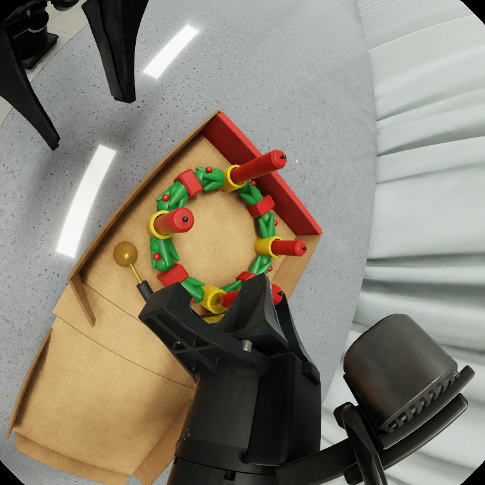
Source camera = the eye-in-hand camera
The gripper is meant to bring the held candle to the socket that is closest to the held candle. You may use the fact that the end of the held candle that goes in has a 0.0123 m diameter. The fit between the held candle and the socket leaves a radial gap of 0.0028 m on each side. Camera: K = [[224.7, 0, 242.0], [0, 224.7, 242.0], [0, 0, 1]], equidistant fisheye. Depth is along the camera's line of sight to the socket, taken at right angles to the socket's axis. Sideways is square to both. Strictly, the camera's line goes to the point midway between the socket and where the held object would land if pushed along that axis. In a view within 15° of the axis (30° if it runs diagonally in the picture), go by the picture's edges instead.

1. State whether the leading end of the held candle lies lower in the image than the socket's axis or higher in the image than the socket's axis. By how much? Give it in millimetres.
Higher, 3.5 mm

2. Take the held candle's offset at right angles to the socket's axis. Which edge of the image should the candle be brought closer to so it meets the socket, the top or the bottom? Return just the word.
bottom

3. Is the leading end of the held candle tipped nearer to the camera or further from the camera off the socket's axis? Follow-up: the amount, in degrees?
Nearer, 5 degrees

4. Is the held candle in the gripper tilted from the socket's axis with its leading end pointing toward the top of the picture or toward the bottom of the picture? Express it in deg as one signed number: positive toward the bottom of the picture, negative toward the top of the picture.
+21

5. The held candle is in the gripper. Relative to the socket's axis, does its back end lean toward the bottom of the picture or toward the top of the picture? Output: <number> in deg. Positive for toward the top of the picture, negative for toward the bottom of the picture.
+21

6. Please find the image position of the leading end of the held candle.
(224, 300)

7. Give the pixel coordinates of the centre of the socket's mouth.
(218, 301)

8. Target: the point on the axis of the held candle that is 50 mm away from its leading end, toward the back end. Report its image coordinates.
(266, 295)

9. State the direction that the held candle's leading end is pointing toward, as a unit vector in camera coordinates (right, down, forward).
[-0.72, 0.26, 0.65]

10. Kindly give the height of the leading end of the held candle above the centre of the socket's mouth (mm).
5.3 mm

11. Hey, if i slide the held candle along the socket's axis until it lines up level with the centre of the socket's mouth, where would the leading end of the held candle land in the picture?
(221, 299)
